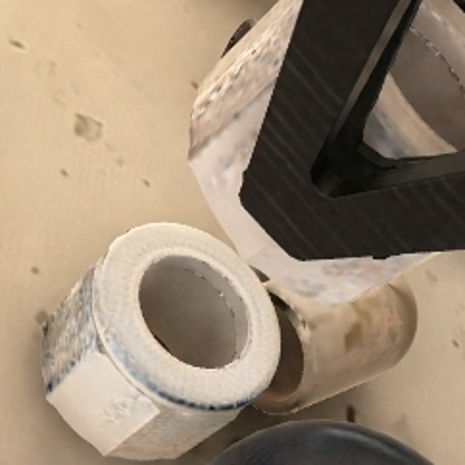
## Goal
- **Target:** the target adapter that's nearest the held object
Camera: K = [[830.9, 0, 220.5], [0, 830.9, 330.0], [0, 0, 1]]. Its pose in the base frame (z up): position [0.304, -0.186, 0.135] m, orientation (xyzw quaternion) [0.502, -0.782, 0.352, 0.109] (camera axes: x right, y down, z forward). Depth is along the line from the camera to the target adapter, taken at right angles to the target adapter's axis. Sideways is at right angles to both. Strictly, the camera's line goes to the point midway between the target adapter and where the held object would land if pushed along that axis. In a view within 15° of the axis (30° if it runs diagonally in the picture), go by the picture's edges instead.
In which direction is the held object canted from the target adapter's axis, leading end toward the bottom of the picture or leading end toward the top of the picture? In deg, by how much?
6° up
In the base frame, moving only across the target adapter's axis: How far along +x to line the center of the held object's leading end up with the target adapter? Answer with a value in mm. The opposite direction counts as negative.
-3
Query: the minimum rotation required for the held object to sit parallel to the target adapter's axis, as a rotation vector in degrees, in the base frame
[-4, 5, 0]
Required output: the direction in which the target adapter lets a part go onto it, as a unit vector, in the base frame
[0.00, 0.00, -1.00]
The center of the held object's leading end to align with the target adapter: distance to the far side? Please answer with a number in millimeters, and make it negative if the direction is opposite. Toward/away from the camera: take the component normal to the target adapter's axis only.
2
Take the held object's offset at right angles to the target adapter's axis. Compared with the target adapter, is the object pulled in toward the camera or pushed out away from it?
Pulled in
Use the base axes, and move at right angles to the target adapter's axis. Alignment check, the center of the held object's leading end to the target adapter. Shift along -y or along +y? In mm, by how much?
3 mm -y
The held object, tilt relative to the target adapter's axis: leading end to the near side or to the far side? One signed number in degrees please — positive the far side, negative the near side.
-2
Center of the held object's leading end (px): (294, 185)
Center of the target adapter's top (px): (195, 310)
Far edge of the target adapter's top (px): (247, 260)
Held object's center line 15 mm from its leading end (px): (370, 128)
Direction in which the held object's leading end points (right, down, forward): [-0.60, 0.38, 0.70]
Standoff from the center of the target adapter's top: 36 mm
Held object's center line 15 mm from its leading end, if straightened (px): (361, 120)
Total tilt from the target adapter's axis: 6°
